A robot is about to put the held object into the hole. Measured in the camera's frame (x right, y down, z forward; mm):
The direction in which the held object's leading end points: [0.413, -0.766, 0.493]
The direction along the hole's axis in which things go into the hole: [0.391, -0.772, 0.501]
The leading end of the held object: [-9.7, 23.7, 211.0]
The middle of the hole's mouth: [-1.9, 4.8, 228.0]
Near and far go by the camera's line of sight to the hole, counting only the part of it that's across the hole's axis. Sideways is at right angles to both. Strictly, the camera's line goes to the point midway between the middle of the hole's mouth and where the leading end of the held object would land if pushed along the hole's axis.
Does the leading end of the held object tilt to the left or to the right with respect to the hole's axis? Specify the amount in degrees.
right, 1 degree
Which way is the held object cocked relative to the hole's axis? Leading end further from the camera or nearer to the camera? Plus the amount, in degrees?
nearer, 1 degree
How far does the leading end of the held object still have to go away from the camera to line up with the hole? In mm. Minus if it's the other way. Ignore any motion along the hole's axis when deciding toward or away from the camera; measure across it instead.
4.4
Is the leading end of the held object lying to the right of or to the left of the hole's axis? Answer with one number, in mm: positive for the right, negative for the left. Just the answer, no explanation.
1.7
